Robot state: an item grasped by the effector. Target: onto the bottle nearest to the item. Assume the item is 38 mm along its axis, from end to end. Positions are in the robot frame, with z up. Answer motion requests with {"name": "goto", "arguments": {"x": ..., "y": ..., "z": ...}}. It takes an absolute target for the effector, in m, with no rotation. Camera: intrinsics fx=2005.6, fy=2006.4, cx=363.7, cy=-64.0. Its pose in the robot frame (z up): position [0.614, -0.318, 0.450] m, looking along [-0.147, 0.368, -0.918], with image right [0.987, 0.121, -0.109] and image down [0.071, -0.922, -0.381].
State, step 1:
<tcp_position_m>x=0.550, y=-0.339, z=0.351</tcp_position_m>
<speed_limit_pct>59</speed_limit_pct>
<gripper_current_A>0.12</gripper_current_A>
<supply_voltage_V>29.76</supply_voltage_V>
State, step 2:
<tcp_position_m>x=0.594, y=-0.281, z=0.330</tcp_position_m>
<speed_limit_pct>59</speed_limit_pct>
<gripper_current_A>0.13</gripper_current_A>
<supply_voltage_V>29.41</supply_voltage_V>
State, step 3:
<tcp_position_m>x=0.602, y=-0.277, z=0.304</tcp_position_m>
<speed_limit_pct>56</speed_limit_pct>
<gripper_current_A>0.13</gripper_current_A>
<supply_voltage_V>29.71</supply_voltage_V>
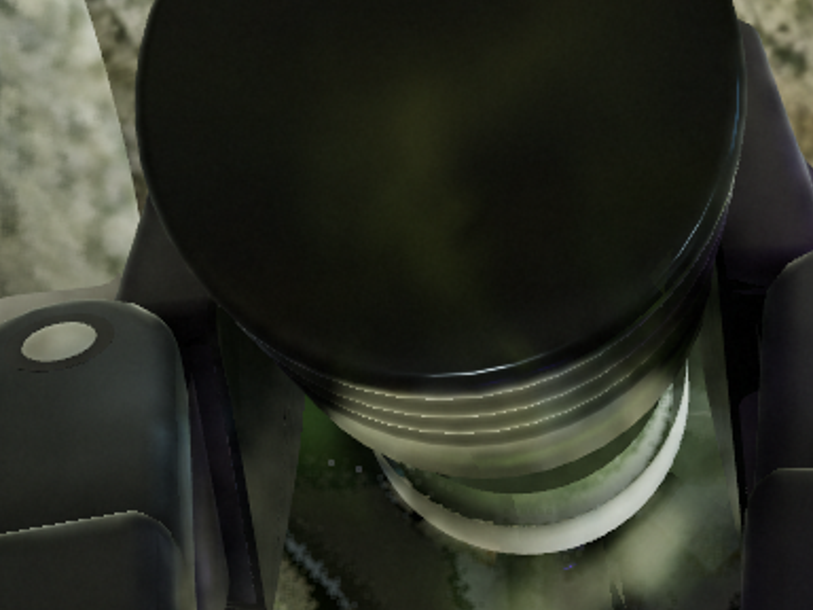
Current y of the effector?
-0.277 m

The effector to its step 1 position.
{"name": "goto", "arguments": {"x": 0.550, "y": -0.339, "z": 0.351}}

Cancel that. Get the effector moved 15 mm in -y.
{"name": "goto", "arguments": {"x": 0.602, "y": -0.292, "z": 0.304}}

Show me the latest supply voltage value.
29.71 V

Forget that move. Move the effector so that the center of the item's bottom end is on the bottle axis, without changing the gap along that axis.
{"name": "goto", "arguments": {"x": 0.602, "y": -0.275, "z": 0.304}}
